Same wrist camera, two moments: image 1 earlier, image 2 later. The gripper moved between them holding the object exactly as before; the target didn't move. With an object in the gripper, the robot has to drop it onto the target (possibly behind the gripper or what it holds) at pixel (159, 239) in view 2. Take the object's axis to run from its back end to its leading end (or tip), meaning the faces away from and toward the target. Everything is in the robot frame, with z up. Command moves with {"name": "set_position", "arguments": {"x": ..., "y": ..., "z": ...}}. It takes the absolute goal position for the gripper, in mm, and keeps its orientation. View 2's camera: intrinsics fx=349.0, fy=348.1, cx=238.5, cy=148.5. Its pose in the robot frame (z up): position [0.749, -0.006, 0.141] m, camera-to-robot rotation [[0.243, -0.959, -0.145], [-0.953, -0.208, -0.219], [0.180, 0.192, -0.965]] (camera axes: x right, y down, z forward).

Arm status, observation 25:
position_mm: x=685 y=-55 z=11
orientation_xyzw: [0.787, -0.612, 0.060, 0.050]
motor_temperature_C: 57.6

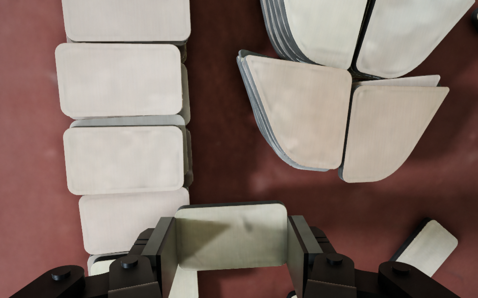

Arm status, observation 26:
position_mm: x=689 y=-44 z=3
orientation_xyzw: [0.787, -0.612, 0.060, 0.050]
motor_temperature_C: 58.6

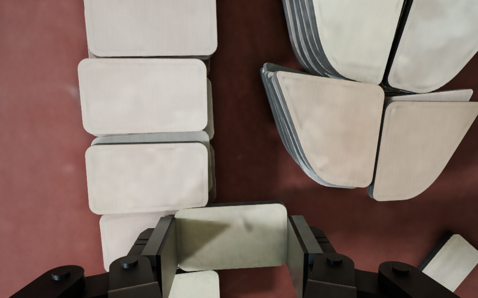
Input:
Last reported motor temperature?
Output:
58.6 C

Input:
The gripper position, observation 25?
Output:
x=685 y=-55 z=11

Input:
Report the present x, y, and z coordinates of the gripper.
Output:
x=689 y=-44 z=3
